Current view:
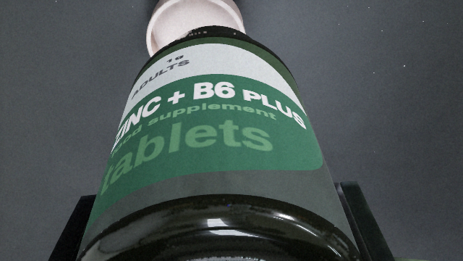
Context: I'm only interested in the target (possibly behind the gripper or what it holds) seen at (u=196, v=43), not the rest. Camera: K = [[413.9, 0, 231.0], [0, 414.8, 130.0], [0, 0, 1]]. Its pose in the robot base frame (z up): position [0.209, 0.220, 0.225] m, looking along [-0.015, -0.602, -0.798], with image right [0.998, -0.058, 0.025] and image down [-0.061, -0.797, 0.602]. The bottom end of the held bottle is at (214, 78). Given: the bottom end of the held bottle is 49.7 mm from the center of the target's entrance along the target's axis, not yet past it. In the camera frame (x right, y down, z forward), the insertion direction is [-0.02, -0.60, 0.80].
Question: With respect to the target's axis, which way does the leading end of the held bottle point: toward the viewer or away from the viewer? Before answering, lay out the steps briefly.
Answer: If it were straight, the held bottle would be seen about 30° from end-on
It's seen about 27° from end-on
Its back end leans 30 - 27 = 3° toward the viewer, so its leading end points away from the viewer
Answer: Away
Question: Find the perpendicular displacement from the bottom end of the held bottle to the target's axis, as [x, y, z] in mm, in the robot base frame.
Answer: [-10.6, -6.0, 0.0]
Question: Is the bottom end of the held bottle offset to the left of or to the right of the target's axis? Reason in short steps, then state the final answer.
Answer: Leading end at (214, 78), target at (196, 43)
Gap along the axis ≈ 49.7 mm
Pushed straight in, it lands at (215, 31)
Its miss has a component of 18.0 px to the right
Scale that way ≈ 1.88 px/mm
Offset = 18.0 / 1.88 = 9.6 mm
Answer: Right
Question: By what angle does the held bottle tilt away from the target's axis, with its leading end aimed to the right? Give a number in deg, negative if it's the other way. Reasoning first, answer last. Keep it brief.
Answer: Leading end at (214, 78)
50 mm back along its center line: (216, 147)
If it were straight, that would be at (213, 153)
The difference has a component of 2.3 px to the right
At about 2.99 px/mm, that's 2.3 / 2.99 = 0.8 mm
Its back end leans asin(0.8 / 50) = 1° that way, so its leading end points to the left
Answer: -1
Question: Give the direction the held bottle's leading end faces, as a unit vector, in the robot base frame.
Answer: [-0.02, -0.05, -1.00]
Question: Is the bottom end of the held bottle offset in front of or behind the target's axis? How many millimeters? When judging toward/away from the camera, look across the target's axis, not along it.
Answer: In front, 7.5 mm
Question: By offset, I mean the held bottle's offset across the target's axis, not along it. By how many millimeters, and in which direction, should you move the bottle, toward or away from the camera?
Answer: 7.5 mm away from the camera
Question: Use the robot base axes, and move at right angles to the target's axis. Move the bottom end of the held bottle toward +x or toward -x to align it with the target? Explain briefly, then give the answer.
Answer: Move to the right ≈ -9.6 mm, along [0.99, -0.15, 0.00]
Move away from the viewer ≈ 7.5 mm, along [-0.15, -0.99, 0.00]
x: -9.6 × 0.99 + 7.5 × -0.15 = -10.6 mm
Answer: -x
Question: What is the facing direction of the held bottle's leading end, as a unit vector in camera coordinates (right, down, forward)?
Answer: [-0.04, -0.56, 0.83]
